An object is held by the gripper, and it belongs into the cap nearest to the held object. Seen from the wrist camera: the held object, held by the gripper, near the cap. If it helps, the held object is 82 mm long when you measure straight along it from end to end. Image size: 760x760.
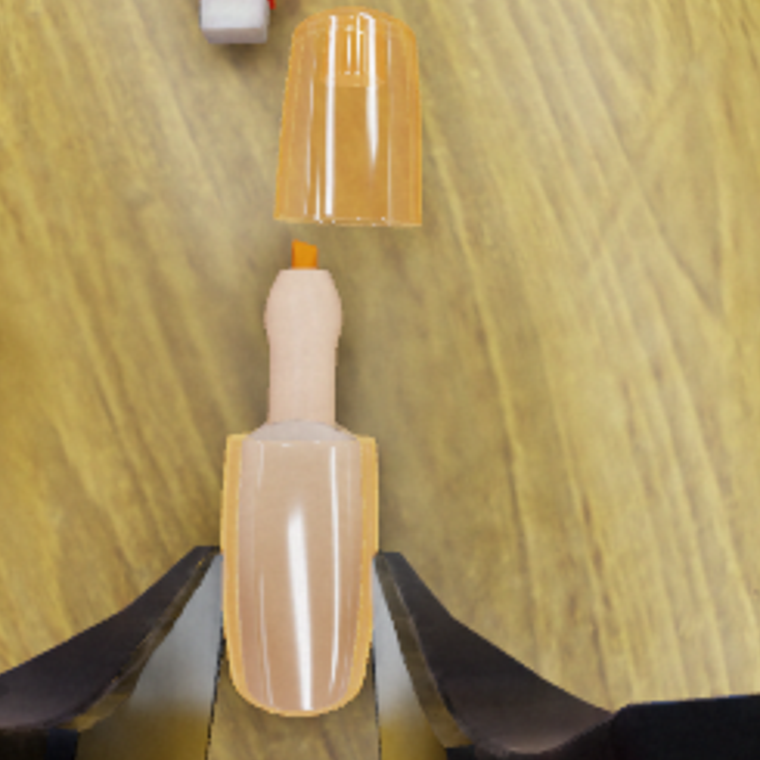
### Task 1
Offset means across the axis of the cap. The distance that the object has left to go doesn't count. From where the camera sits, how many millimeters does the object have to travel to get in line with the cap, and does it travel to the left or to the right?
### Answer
7.1 mm, to the right
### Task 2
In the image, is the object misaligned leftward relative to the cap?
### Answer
Yes
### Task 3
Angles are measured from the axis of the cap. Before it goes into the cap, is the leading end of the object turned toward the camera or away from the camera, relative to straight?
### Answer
away
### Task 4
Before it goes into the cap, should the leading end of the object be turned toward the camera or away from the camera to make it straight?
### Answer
toward
